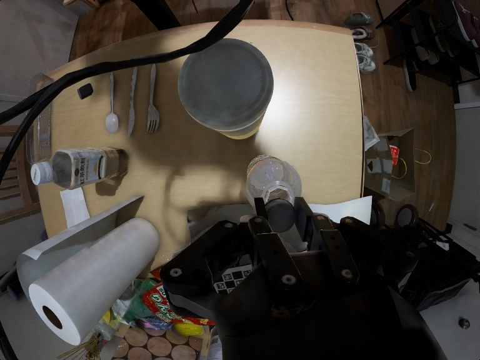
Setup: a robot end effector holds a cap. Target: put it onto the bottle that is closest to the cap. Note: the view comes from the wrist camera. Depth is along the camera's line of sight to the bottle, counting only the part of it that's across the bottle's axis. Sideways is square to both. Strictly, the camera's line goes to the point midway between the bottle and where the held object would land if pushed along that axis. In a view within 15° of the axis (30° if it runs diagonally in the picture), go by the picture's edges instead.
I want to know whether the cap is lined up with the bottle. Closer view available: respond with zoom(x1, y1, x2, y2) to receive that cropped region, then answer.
zoom(220, 170, 320, 270)
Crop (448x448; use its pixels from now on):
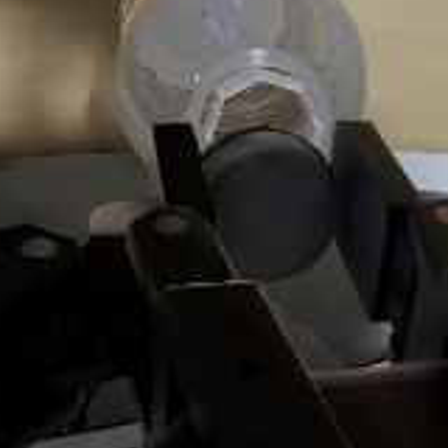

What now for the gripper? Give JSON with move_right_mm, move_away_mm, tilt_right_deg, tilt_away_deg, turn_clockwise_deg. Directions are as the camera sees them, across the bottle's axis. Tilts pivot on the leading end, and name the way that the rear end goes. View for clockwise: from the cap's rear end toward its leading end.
{"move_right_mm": 6.6, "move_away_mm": -7.0, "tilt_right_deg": -5, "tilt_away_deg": 4, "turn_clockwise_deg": 0}

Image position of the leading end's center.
(259, 203)

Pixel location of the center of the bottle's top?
(264, 132)

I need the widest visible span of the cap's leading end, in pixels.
157 px

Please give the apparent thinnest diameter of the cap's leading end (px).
149 px

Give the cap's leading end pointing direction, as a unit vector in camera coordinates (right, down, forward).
[0.00, -0.06, 1.00]

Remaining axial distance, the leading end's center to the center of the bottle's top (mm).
18 mm

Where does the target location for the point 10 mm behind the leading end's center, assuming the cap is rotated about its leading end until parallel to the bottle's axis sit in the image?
(266, 221)

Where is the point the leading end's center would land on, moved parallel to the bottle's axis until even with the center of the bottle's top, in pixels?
(248, 175)
